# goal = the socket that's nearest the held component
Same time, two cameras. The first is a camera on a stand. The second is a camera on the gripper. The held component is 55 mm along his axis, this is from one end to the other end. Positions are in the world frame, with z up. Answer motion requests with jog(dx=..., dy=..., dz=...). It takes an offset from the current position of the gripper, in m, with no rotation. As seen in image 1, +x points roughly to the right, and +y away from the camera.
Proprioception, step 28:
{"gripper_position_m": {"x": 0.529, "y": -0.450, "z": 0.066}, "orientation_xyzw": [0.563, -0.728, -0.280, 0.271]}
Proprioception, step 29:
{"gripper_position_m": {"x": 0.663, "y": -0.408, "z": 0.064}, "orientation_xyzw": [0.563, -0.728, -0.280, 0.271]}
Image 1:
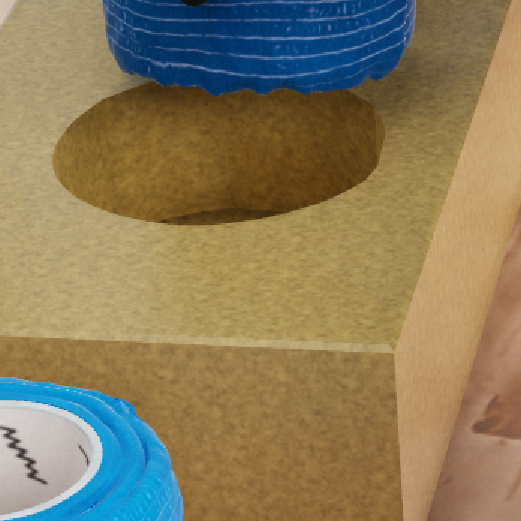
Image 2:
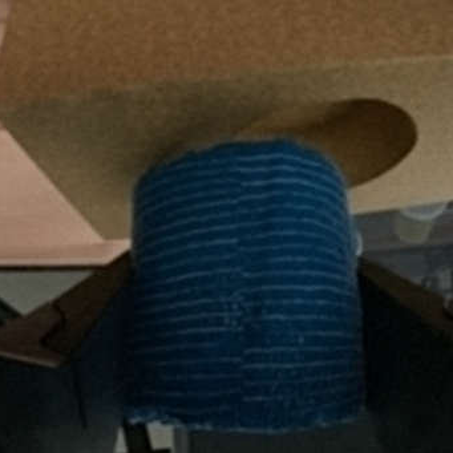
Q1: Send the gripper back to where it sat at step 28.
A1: jog(dx=-0.134, dy=-0.042, dz=0.002)

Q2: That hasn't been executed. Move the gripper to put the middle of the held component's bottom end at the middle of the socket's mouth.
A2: jog(dx=-0.005, dy=-0.020, dz=-0.006)

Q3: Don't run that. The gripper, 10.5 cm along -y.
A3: jog(dx=0.000, dy=-0.105, dz=0.000)
